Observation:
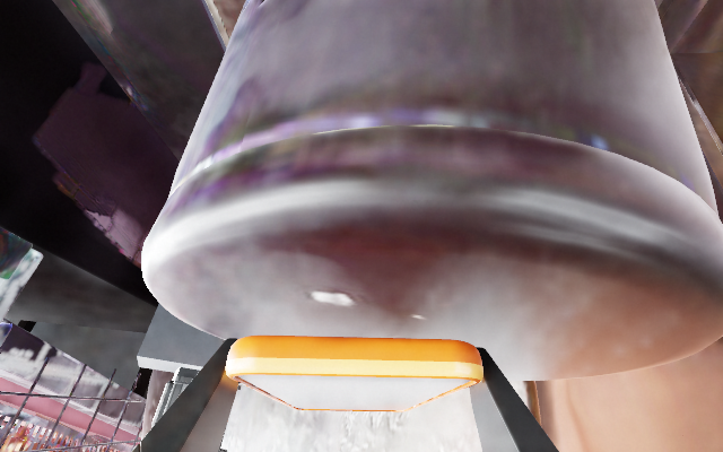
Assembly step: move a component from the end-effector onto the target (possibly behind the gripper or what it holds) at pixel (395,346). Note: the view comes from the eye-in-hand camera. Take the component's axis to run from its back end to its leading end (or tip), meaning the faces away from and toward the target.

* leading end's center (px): (352, 374)
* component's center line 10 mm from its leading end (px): (352, 397)
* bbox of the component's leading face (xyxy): [227, 330, 483, 393]
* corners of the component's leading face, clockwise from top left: (227, 330), (483, 336), (405, 393), (297, 391)
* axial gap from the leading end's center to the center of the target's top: 0.0217 m
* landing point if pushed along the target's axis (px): (357, 331)
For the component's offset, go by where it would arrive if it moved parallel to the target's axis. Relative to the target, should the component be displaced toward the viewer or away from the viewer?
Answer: Away from the viewer
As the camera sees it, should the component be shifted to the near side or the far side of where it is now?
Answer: the far side
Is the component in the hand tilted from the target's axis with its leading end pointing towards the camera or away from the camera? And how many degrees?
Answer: away, 1°
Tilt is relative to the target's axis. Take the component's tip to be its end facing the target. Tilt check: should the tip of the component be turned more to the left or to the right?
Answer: right
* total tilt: 6°
